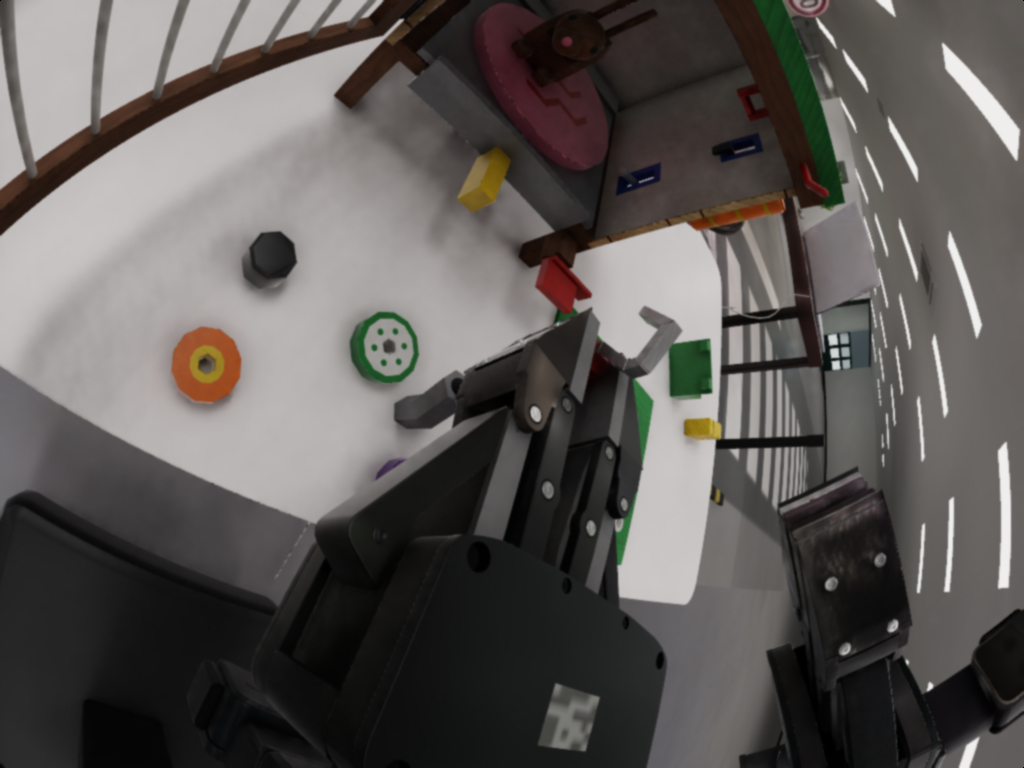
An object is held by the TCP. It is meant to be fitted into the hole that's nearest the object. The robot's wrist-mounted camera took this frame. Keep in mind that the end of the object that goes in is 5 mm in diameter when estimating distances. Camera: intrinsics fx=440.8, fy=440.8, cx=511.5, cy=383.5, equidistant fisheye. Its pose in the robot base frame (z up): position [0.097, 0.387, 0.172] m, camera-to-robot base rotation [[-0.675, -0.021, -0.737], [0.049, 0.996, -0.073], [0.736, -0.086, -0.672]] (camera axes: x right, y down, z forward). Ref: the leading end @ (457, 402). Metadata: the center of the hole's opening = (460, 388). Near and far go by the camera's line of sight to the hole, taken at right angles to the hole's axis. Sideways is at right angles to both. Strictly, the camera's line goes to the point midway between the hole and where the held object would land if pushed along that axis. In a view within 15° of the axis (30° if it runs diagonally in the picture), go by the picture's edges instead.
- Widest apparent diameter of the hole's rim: 23 px
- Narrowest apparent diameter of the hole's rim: 16 px
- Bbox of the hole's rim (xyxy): [451, 377, 469, 398]
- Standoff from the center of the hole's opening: 2.1 mm
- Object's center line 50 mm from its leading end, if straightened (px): (536, 349)
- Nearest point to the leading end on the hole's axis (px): (463, 386)
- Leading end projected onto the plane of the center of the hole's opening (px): (454, 404)
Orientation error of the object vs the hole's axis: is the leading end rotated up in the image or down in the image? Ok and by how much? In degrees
Up, 10°
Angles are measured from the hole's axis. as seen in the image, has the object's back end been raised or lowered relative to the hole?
it's been lowered.
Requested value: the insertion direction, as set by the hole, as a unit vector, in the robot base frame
[-0.02, 0.34, -0.94]
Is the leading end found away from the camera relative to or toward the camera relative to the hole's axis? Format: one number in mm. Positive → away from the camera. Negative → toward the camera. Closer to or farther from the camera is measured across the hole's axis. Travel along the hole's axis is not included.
-9.1
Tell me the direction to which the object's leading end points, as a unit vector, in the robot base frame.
[-0.01, 0.16, -0.99]
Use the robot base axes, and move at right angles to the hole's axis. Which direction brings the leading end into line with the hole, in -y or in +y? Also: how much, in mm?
-y, 7.6 mm
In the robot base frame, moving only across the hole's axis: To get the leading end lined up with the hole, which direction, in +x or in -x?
-x
